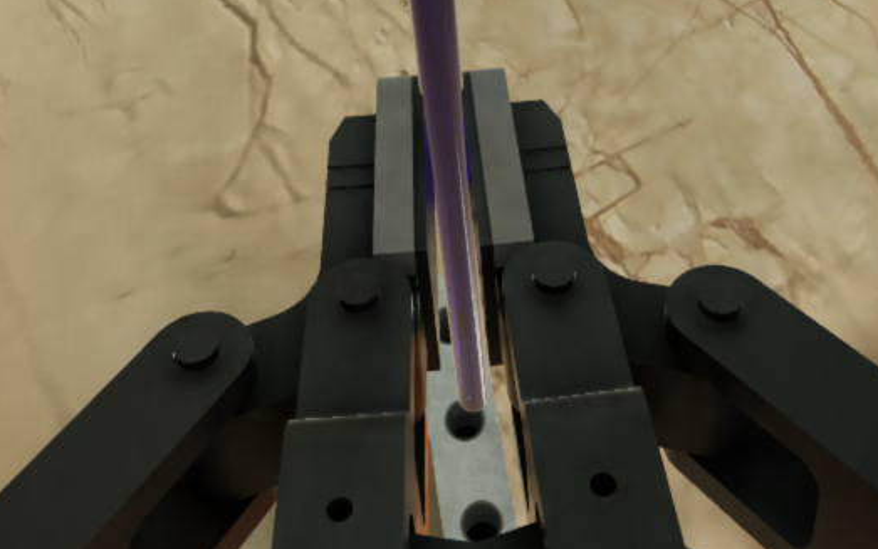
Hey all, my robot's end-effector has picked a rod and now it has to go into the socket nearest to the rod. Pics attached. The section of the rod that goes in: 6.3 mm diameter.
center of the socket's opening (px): (464, 419)
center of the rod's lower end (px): (473, 401)
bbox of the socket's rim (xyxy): [447, 401, 482, 438]
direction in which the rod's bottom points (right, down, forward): [0.05, 0.68, 0.73]
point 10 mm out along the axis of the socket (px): (463, 407)

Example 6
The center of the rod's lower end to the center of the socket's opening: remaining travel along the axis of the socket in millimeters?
Hard to tell from nearly end-on: about 0 to 29 mm. A side view would settle it.
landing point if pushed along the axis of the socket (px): (475, 417)

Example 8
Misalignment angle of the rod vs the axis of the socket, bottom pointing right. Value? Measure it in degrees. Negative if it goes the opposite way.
1

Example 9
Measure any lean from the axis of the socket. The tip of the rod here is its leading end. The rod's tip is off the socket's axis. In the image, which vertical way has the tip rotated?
Down

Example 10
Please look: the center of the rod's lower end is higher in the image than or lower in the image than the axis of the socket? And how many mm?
higher, 0.4 mm
